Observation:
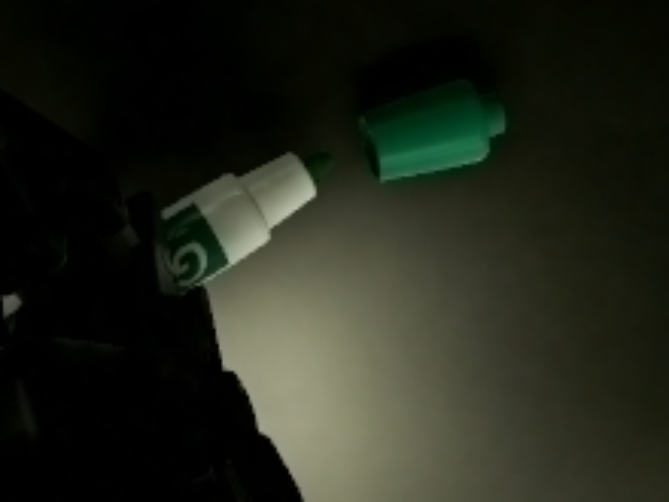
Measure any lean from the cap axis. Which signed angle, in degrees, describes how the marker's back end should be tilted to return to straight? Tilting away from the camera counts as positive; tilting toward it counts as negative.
+10°
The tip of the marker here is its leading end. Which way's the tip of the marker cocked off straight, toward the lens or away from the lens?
Away
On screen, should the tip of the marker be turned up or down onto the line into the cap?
down
